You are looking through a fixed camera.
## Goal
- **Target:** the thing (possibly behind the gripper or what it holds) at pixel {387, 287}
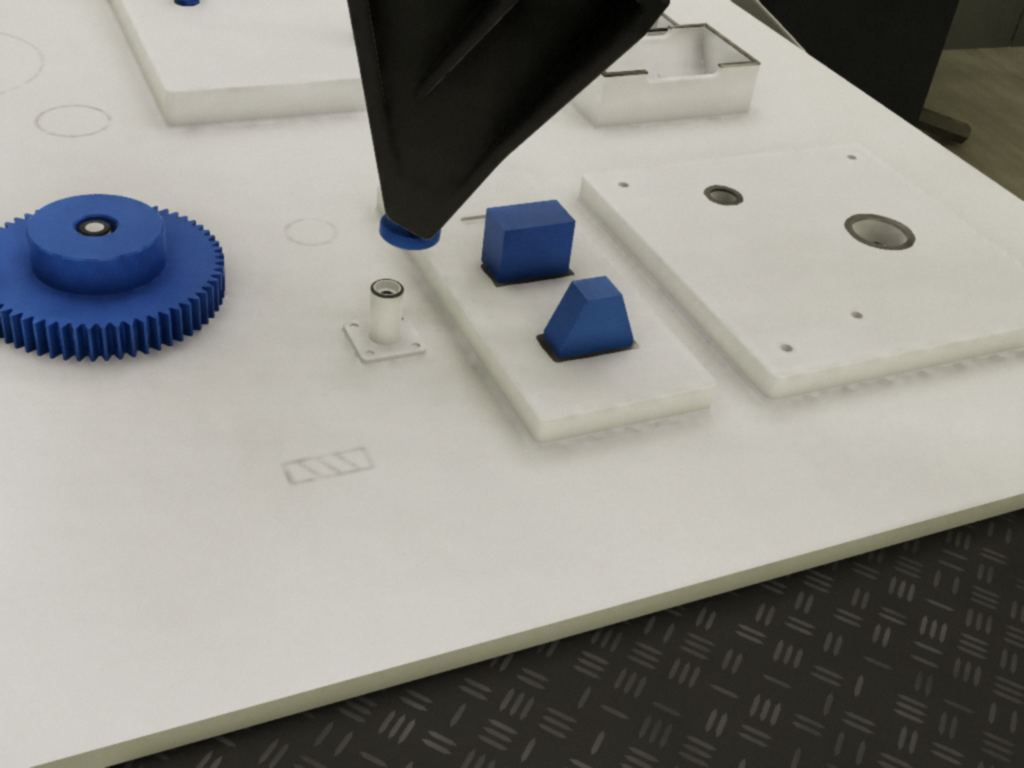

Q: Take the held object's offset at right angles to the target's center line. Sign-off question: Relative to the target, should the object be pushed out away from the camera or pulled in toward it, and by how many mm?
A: Out away from the camera, 5 mm
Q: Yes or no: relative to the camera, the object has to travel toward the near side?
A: No
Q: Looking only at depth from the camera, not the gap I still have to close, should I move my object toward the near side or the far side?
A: Toward the far side.
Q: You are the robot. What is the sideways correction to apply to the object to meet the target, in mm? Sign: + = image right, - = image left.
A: -5 mm
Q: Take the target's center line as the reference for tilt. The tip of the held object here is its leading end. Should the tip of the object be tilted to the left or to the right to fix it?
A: The tip should be tilted to the right.
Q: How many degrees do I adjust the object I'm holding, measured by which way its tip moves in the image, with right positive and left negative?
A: 3°
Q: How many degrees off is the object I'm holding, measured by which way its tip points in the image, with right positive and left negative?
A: -3°
